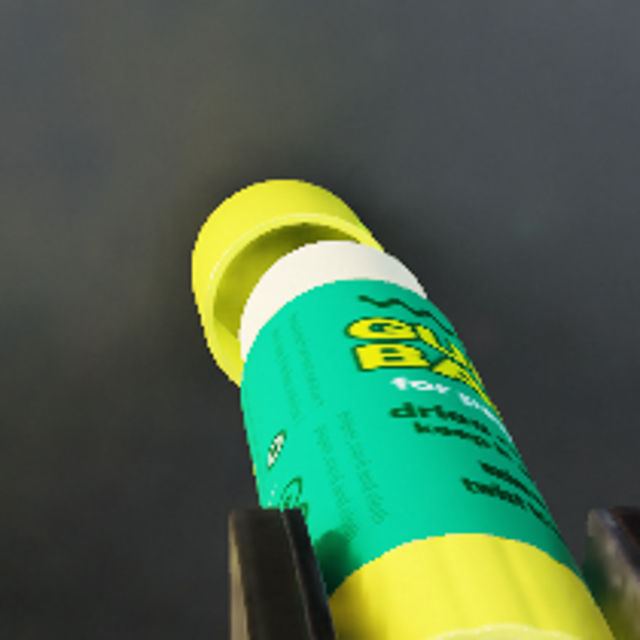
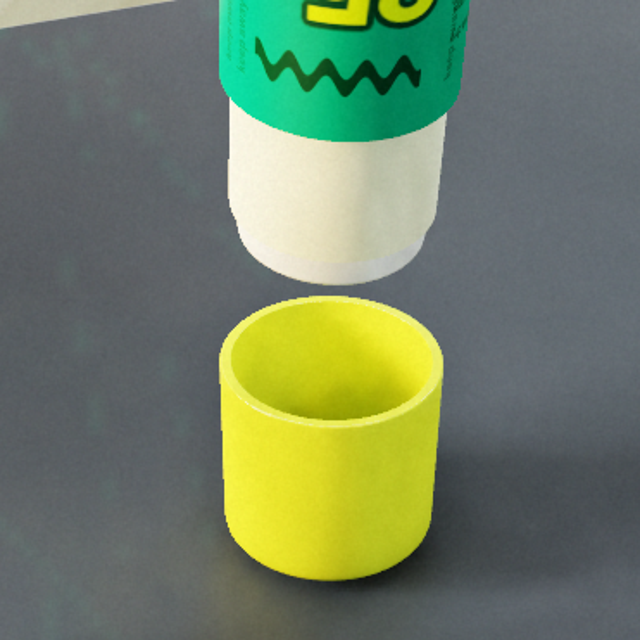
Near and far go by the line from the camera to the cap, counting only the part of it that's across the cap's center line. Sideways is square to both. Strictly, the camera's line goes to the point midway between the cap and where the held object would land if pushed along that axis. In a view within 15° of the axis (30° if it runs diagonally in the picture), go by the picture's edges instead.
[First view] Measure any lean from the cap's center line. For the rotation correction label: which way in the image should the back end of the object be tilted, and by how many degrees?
Right, 3.4°
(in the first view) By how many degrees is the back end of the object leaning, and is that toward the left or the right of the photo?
3.4°, toward the left.
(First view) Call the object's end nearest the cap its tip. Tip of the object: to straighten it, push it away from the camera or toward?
Away
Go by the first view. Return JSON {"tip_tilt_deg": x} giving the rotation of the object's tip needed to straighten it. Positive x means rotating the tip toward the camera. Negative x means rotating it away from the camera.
{"tip_tilt_deg": -3.9}
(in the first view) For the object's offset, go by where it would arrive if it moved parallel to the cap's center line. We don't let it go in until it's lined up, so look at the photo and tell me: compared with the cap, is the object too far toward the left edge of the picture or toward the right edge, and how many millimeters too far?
Toward the right edge, 3.1 mm
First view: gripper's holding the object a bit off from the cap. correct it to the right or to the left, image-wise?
to the left
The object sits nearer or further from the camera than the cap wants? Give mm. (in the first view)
Nearer, 2.2 mm.
